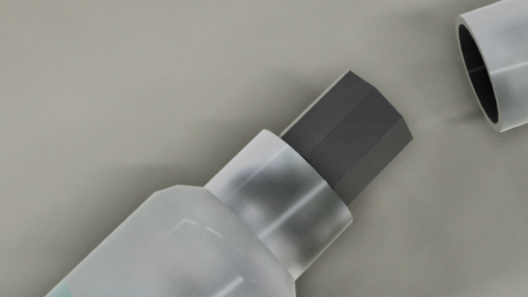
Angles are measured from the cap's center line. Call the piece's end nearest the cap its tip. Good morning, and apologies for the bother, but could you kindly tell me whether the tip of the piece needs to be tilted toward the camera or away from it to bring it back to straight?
Toward
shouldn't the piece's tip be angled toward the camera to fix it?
yes
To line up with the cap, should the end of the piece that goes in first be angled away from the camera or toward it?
toward
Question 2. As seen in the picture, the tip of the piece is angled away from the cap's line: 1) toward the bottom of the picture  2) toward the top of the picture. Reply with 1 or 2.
2
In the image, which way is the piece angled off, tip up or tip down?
Tip up
